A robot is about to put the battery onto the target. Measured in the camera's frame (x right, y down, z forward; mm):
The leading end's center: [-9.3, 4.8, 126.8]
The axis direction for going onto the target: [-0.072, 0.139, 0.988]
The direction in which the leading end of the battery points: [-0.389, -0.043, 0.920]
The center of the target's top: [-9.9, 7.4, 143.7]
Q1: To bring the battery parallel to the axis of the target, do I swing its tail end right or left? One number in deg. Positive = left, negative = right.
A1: 19
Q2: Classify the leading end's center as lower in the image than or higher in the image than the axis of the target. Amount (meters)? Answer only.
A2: 0.000 m
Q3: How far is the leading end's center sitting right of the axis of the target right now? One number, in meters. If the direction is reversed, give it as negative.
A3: -0.001
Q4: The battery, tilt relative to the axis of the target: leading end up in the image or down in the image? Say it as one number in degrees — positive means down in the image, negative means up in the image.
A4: -10
